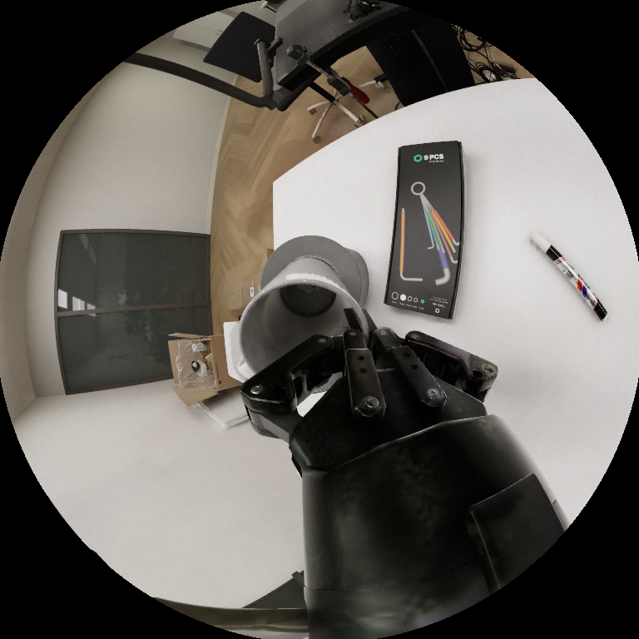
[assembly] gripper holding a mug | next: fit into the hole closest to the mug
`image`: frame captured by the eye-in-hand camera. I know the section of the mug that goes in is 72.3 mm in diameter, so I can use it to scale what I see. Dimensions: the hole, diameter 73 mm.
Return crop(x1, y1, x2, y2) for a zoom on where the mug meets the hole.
crop(260, 230, 400, 370)
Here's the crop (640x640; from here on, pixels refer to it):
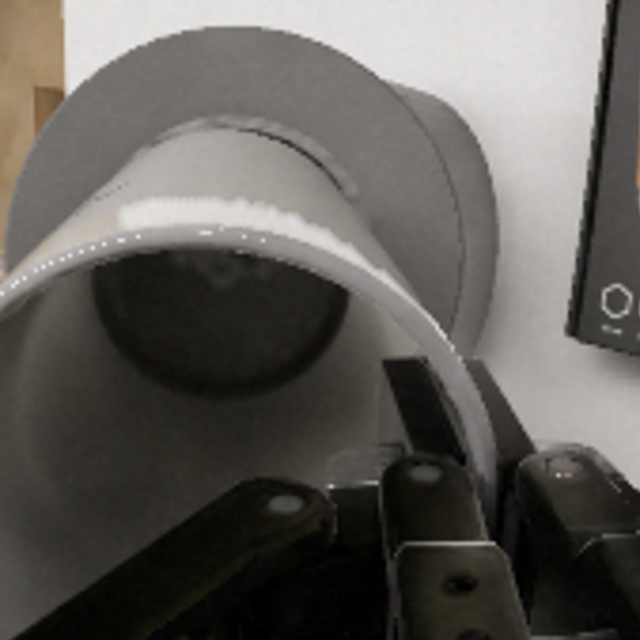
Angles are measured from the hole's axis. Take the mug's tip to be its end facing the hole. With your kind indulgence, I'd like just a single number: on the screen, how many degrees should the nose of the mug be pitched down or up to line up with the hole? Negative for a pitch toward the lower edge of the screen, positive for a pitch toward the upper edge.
-12°
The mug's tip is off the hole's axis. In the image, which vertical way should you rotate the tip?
Down
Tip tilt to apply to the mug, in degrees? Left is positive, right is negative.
-2°
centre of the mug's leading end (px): x=222, y=266
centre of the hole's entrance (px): x=231, y=258
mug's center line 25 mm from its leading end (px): x=219, y=297
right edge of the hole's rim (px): x=362, y=258
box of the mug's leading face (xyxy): [85, 130, 360, 393]
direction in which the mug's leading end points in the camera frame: [-0.02, -0.41, 0.91]
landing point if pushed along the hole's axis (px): x=229, y=258
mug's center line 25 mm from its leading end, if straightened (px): x=215, y=275
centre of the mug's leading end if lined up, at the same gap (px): x=225, y=266
